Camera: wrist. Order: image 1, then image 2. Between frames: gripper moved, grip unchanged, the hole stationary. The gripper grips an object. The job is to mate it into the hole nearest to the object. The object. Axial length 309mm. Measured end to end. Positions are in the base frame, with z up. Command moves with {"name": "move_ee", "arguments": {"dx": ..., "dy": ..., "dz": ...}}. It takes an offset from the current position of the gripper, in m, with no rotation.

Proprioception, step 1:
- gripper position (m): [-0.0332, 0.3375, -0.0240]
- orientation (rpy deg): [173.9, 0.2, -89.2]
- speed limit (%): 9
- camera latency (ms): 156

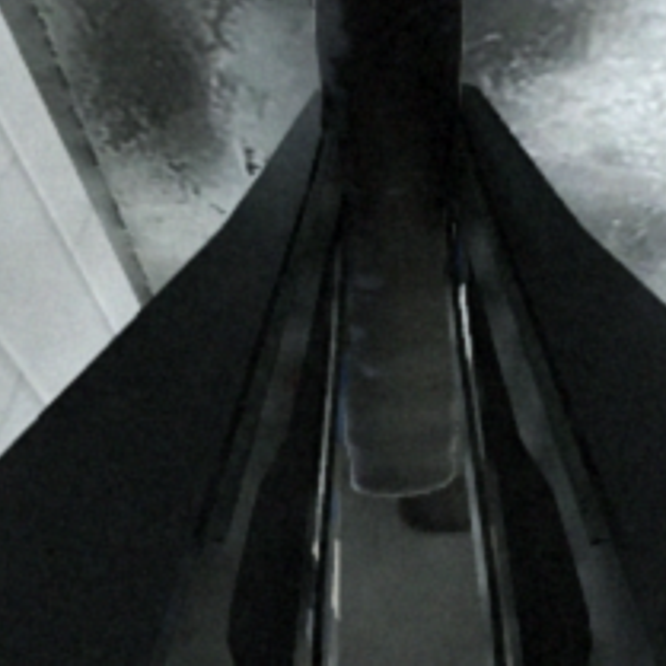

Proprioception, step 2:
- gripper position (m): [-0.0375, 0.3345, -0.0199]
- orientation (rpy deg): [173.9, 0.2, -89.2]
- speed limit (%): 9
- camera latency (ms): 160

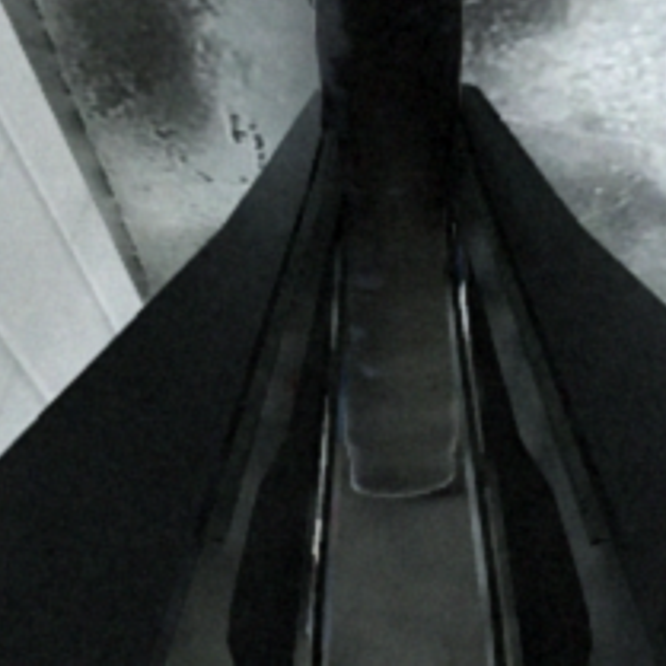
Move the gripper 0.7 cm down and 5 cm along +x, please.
{"name": "move_ee", "arguments": {"dx": 0.0500, "dy": 0.0000, "dz": -0.0070}}

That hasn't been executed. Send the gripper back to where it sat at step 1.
{"name": "move_ee", "arguments": {"dx": 0.0043, "dy": 0.0030, "dz": -0.0041}}
